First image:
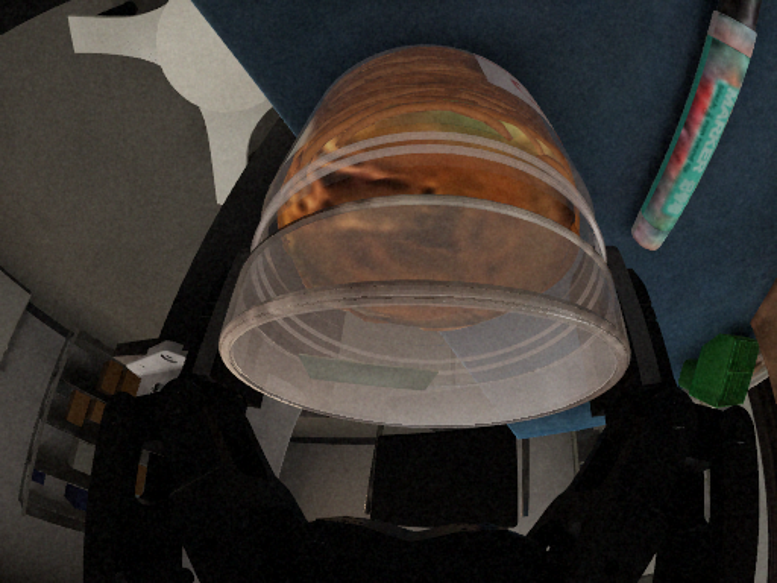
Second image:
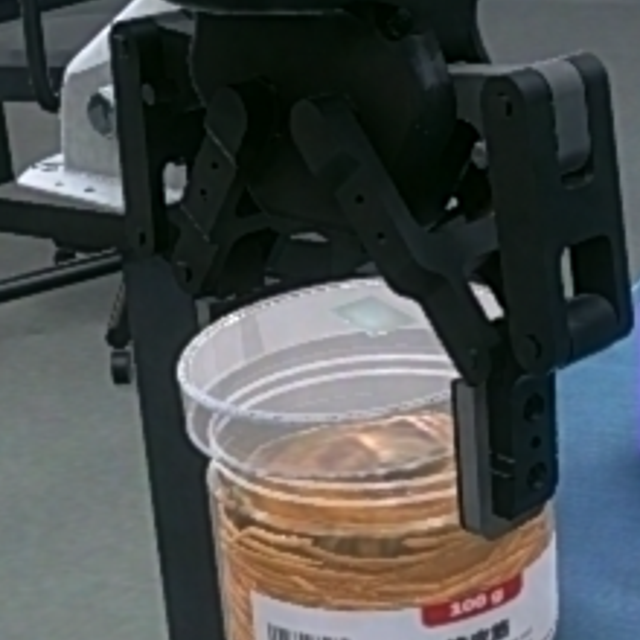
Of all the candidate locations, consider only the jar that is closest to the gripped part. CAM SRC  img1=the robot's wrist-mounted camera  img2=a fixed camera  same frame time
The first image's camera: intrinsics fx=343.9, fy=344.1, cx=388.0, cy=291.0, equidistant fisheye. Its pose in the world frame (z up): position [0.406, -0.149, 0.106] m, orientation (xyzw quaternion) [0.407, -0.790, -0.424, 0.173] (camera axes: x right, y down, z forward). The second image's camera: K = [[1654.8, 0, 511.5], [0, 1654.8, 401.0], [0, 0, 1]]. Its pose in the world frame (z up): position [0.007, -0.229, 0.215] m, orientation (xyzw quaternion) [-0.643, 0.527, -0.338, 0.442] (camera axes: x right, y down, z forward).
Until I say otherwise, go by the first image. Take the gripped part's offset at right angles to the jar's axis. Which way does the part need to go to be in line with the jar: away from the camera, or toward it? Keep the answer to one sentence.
It needs to go toward the camera.

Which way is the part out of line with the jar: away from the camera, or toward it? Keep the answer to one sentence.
It is out of line away from the camera.

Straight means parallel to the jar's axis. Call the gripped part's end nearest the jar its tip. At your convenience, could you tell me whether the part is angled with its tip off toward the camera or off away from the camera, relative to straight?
Toward

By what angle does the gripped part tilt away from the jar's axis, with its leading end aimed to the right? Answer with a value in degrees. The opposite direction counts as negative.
+1

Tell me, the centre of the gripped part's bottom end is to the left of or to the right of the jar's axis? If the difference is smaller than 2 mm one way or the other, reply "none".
none

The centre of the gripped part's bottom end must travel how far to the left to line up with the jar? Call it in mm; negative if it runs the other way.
-0.6

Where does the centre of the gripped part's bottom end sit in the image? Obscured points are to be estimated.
(425, 334)

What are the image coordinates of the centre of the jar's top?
(428, 307)

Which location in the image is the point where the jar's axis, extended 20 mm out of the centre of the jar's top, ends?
(426, 393)

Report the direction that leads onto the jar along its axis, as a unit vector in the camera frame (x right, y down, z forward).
[0.07, -0.81, 0.58]

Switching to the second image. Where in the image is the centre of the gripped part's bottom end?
(364, 397)

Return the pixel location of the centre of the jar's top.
(378, 413)

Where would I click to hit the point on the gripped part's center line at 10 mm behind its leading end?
(358, 358)

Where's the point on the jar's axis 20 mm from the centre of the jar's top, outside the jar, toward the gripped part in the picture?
(372, 333)

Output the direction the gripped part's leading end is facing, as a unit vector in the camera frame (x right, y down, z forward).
[0.09, 0.90, 0.42]

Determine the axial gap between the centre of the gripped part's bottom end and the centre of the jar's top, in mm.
4.9

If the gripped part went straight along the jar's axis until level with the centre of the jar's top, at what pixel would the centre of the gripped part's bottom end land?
(365, 416)

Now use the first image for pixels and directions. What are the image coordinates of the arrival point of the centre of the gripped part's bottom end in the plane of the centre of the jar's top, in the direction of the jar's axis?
(425, 315)

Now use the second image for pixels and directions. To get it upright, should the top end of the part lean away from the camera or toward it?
away

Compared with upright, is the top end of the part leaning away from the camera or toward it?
toward
